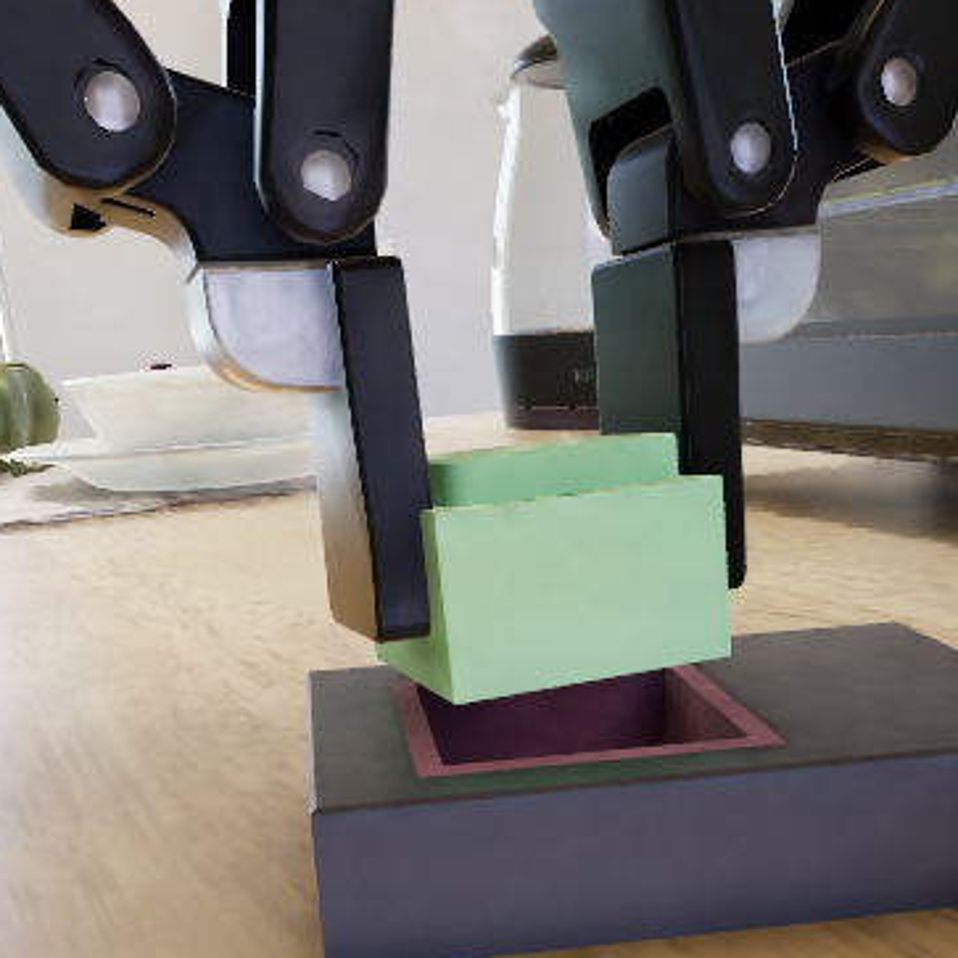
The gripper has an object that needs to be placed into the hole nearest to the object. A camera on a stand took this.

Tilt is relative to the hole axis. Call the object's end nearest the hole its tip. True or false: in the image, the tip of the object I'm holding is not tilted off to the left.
True

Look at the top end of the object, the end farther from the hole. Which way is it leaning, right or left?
Left

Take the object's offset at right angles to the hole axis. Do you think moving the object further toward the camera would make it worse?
No

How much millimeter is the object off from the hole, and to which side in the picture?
3 mm to the left

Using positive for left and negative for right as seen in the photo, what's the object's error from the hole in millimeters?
+3 mm

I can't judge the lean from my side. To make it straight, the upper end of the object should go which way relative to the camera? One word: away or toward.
toward

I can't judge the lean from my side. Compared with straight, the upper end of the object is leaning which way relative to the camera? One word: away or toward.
away

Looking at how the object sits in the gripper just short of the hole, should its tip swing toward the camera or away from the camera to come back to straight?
Its tip should swing 3° away from the camera.
